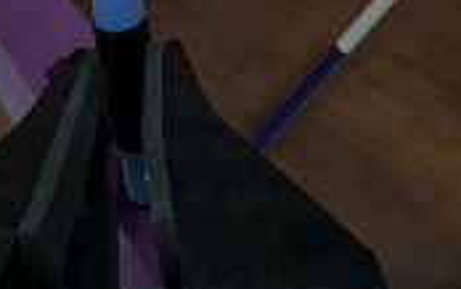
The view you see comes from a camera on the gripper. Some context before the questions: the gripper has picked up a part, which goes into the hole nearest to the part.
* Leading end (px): (150, 190)
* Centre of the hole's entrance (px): (153, 187)
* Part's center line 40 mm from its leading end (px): (118, 13)
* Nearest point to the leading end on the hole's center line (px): (151, 179)
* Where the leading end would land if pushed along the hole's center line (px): (152, 198)
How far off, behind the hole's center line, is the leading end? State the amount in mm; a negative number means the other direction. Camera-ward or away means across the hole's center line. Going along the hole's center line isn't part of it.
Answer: -3
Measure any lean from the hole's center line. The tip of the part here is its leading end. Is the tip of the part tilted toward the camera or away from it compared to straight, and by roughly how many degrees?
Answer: Toward the camera, 9°
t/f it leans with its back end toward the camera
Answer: false
